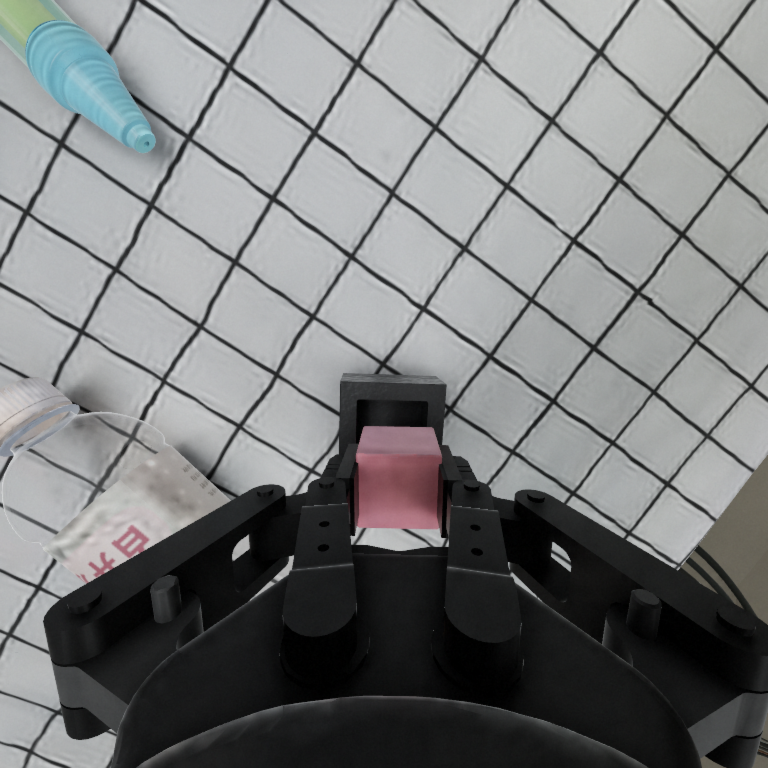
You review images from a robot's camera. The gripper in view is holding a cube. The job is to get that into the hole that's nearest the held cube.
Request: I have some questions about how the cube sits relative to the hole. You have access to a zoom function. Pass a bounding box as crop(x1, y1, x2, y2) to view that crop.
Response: crop(300, 350, 490, 540)
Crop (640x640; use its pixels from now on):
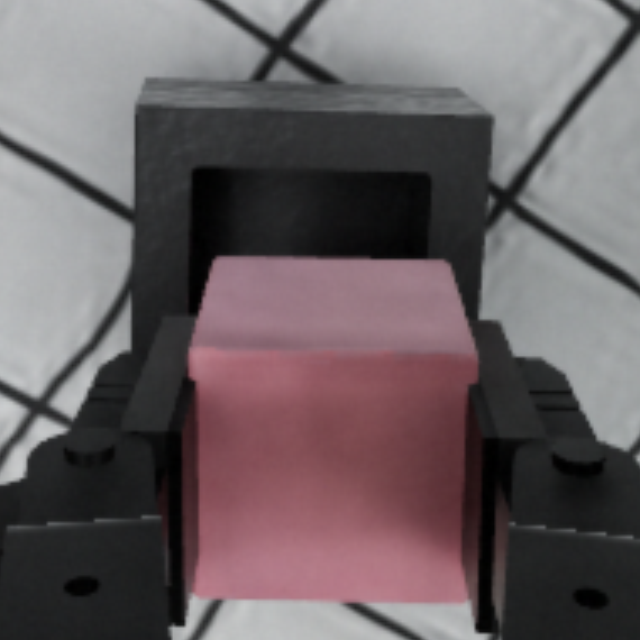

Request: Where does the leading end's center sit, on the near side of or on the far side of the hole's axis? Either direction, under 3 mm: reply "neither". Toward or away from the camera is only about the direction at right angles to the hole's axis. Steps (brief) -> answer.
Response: Leading end at (329, 363), hole at (307, 282)
Gap along the axis ≈ 12.3 mm
Pushed straight in, it lands at (321, 332)
Its miss has a component of 51.6 px to the far side
Scale that way ≈ 6.31 px/mm
Offset = 51.6 / 6.31 = 8.2 mm
So: Far side

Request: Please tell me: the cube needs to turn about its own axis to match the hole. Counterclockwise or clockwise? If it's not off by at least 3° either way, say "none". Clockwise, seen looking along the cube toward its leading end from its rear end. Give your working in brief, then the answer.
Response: Across its leading end, its midline runs from (213, 361) to (446, 365)
Matched to the hole, that would run from (213, 357) to (446, 369)
So it's rolled about 2° counterclockwise
So: none

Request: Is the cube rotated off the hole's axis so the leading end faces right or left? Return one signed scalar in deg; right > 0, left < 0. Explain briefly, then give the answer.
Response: Leading end at (329, 363)
30 mm back along its center line: (330, 470)
If it were straight, that would be at (354, 462)
The difference has a component of 24.6 px left
At about 8.56 px/mm, that's 24.6 / 8.56 = 2.9 mm
Its rear end leans asin(2.9 / 30) = 6° that way, so its leading end points right
So: 6
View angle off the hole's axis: 19°
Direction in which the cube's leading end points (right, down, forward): [0.03, -0.21, 0.98]
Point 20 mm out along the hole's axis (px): (318, 330)
